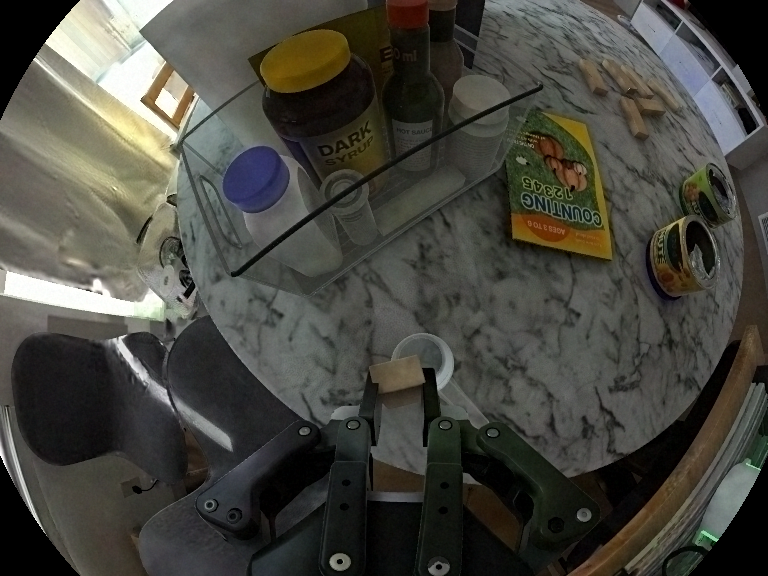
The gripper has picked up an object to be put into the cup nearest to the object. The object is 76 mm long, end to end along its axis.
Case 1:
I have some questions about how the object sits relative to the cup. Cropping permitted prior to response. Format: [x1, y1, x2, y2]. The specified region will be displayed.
[310, 270, 540, 500]
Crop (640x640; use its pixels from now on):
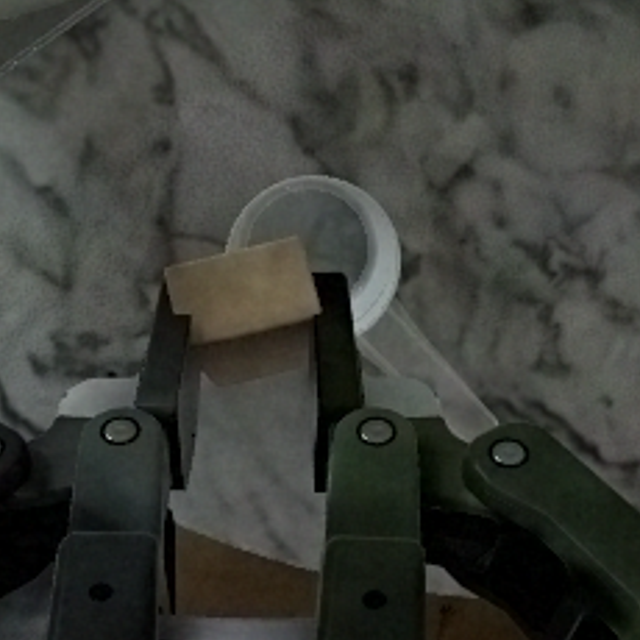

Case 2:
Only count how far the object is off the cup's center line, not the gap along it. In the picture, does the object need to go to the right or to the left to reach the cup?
It needs to go to the right.

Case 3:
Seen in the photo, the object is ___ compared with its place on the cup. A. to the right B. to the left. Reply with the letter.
B

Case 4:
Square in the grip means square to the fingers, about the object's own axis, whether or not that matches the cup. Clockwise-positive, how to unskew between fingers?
+14°

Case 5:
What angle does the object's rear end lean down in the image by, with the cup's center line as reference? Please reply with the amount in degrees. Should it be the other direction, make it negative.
-20

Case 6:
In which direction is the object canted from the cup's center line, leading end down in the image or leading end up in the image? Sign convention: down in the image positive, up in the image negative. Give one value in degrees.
20

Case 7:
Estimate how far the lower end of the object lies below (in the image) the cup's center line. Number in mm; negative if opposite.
23

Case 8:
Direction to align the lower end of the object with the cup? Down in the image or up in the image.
Up
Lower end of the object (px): (256, 349)
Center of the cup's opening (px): (313, 263)
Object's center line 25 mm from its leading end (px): (252, 335)
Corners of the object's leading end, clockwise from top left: (203, 333), (295, 310), (309, 365), (216, 388)
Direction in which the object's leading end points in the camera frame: [0.09, 0.48, 0.87]
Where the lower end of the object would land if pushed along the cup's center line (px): (257, 346)
